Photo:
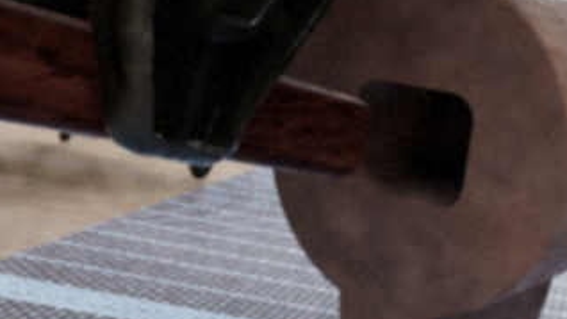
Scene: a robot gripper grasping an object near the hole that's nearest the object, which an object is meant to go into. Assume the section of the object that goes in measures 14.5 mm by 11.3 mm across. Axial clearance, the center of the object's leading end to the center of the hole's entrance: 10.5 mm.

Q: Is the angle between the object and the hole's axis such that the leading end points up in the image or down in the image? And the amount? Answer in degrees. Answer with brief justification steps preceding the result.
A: Leading end at (330, 134)
30 mm back along its center line: (170, 99)
If it were straight, that would be at (160, 144)
The difference has a component of 44.0 px up in the image
At about 9.14 px/mm, that's 44.0 / 9.14 = 4.8 mm
Its back end leans asin(4.8 / 30) = 9° that way, so its leading end points down in the image
Answer: 9° down

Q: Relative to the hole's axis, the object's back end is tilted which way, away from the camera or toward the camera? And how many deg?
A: 3° toward

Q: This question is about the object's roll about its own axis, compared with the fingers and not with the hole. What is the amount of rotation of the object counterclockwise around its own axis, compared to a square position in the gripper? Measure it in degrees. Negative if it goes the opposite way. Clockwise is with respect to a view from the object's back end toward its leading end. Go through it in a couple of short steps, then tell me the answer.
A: Across its leading end, its midline runs from (322, 170) to (339, 98)
Square in the fingers, that would run from (322, 170) to (339, 98)
So it's rolled about 0°
Answer: 0

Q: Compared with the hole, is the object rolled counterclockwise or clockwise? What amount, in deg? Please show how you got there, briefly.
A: Across its leading end, its midline runs from (322, 170) to (339, 98)
Matched to the hole, that would run from (321, 170) to (339, 98)
So it's rolled about 1° counterclockwise
Answer: 1° counterclockwise

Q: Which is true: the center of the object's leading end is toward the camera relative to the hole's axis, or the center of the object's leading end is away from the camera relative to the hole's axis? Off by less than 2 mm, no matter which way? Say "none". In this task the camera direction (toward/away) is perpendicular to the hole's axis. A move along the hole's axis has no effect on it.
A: away
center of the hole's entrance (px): (408, 142)
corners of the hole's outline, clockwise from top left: (360, 74), (476, 98), (458, 214), (344, 184)
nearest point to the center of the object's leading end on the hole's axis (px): (366, 146)
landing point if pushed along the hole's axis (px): (374, 131)
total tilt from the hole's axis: 10°
